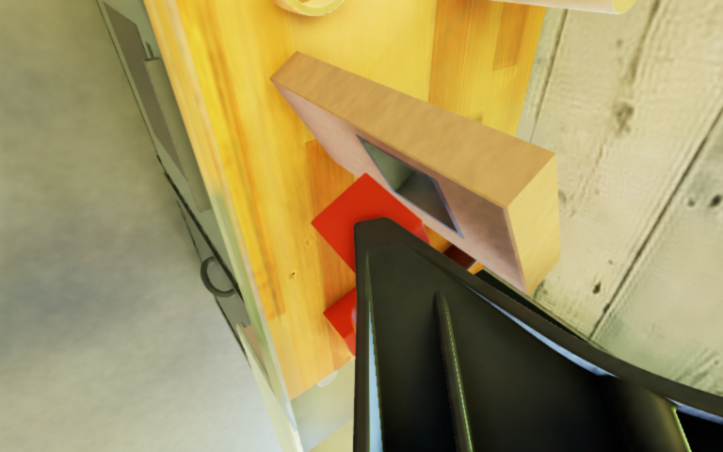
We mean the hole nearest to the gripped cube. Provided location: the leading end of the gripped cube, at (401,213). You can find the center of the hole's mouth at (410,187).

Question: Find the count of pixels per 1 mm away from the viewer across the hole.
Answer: 0.7
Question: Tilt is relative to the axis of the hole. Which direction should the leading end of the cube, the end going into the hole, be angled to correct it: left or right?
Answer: left
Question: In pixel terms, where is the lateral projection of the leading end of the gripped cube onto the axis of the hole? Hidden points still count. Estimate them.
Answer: (395,203)
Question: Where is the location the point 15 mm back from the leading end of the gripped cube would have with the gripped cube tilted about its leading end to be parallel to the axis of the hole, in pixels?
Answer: (374,242)
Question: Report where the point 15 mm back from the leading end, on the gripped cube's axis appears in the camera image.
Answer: (372,240)
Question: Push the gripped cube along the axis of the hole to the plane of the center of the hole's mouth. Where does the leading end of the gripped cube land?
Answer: (415,198)
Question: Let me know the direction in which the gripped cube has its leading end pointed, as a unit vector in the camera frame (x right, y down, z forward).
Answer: [0.74, -0.67, 0.08]
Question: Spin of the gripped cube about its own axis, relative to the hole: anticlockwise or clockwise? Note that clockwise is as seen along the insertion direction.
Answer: clockwise
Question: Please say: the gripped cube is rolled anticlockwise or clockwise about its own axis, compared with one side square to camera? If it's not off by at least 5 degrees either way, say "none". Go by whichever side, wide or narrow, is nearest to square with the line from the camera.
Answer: anticlockwise
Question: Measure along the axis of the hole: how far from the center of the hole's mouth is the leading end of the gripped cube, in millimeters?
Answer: 8.0 mm
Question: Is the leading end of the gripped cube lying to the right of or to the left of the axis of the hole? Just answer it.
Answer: right
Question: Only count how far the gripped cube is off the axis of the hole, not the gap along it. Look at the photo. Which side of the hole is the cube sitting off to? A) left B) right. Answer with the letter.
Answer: B
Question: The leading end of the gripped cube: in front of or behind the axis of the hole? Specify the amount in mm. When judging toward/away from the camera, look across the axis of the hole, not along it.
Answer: behind, 7.6 mm
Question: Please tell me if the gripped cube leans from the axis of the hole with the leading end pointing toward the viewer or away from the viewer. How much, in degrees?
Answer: away, 1 degree
